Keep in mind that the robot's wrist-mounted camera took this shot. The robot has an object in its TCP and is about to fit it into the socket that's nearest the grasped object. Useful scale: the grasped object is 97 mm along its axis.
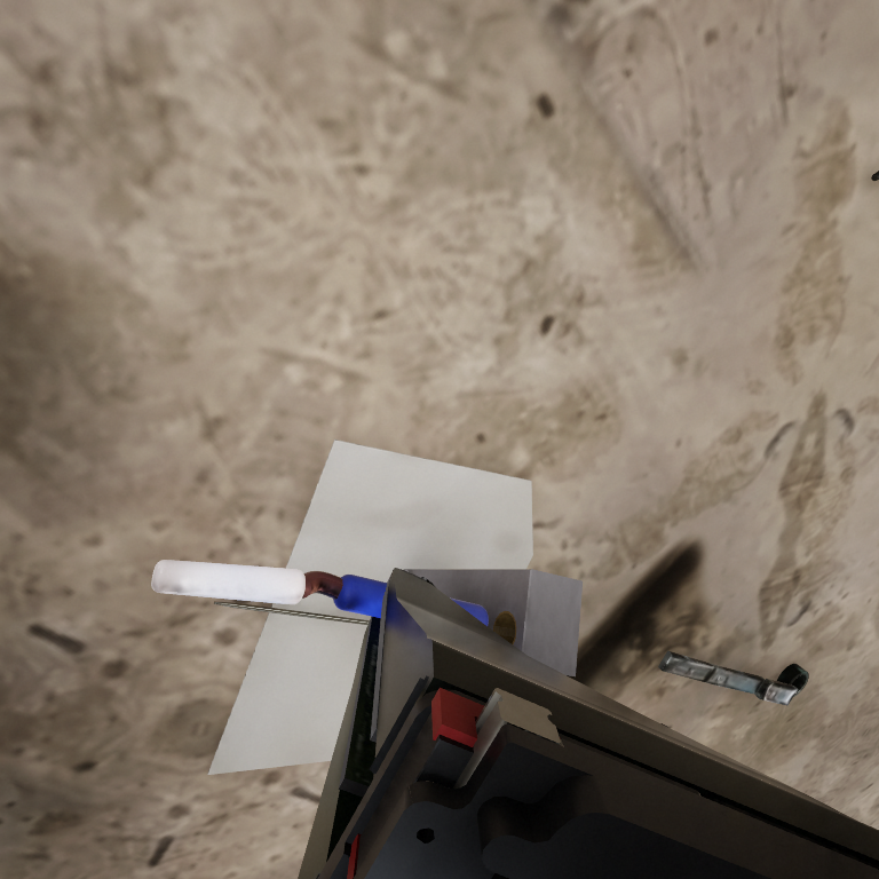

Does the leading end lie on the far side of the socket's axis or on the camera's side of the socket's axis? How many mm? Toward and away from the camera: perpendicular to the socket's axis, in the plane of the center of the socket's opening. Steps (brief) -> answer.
Leading end at [482, 621], socket at [504, 631]
Gap along the axis ≈ 5.6 mm
Pushed straight in, it lands at [497, 624]
Its miss has a component of 8.0 px away from the camera
Scale that way ≈ 1.9 px/mm
Offset = 8.0 / 1.9 = 4.2 mm
Final answer: Far side, 4.2 mm

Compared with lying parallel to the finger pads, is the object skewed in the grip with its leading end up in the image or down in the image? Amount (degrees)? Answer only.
Up, 2°

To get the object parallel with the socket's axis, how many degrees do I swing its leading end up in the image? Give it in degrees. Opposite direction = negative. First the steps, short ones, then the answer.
Leading end at [482, 621]
50 mm back along its center line: [337, 598]
If it were straight, that would be at [335, 596]
The difference has a component of 2.3 px down in the image
At about 3.8 px/mm, that's 2.3 / 3.8 = 0.6 mm
Its tail end leans asin(0.6 / 50) = 1° that way, so its leading end points up in the image
Final answer: -1

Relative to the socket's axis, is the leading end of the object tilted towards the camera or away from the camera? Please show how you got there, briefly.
Leading end at [482, 621]
50 mm back along its center line: [337, 598]
If it were straight, that would be at [335, 596]
The difference has a component of 2.2 px towards the camera
At about 1.3 px/mm, that's 2.2 / 1.3 = 1.7 mm
Its tail end leans asin(1.7 / 50) = 2° that way, so its leading end points away from the camera
Final answer: Away

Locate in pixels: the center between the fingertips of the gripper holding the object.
[422, 608]

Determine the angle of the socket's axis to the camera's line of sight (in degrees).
53°

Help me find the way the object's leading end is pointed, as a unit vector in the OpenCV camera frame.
[0.83, 0.28, 0.48]

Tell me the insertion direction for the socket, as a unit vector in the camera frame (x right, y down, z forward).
[0.85, 0.28, 0.45]
